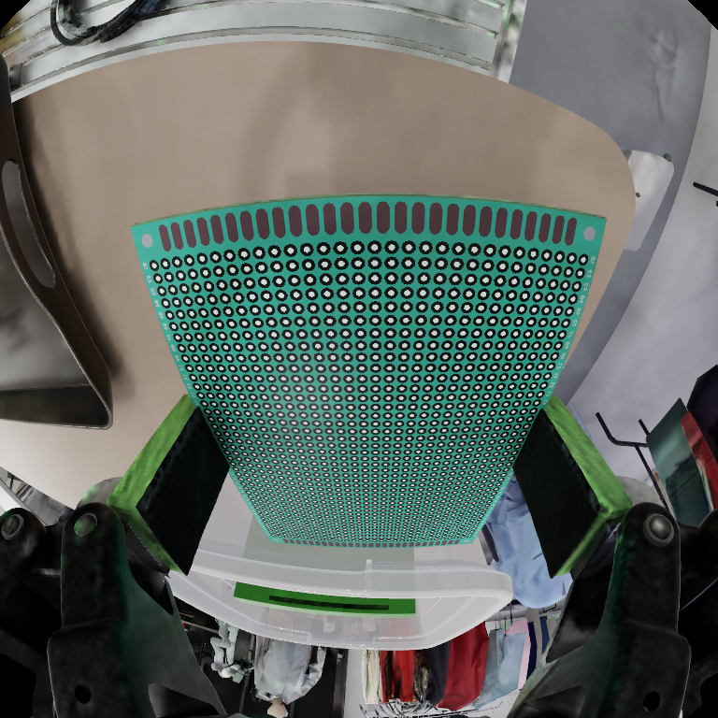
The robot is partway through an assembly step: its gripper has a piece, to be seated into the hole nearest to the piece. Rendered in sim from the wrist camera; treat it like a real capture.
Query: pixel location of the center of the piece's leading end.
(371, 546)
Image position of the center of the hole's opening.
(327, 604)
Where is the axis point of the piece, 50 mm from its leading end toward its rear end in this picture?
(370, 480)
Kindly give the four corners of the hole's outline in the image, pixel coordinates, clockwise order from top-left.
(269, 595), (388, 605), (388, 609), (268, 599)
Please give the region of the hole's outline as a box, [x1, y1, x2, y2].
[268, 595, 388, 609]
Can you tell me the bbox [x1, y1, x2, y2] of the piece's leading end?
[270, 538, 471, 543]
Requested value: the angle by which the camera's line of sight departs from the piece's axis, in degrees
21°
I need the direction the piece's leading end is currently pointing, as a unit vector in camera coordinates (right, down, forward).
[0.03, 0.80, 0.60]
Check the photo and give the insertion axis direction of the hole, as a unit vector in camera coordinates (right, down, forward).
[0.02, 0.80, 0.60]
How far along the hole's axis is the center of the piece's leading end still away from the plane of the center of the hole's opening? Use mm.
Can't tell exactly when looking along the axis: about 103 to 128 mm. A side view would settle it.
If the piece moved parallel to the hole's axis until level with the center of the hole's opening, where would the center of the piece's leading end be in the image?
(369, 602)
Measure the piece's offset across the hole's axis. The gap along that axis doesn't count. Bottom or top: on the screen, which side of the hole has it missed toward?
top
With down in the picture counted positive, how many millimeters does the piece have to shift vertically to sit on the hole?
2.1 mm
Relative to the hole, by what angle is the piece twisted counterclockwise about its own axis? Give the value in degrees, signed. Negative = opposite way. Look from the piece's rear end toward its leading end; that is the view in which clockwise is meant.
1
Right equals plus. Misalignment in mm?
27.7 mm
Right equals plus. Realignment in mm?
-27.7 mm
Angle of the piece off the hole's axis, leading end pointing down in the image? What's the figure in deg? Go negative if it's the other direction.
0
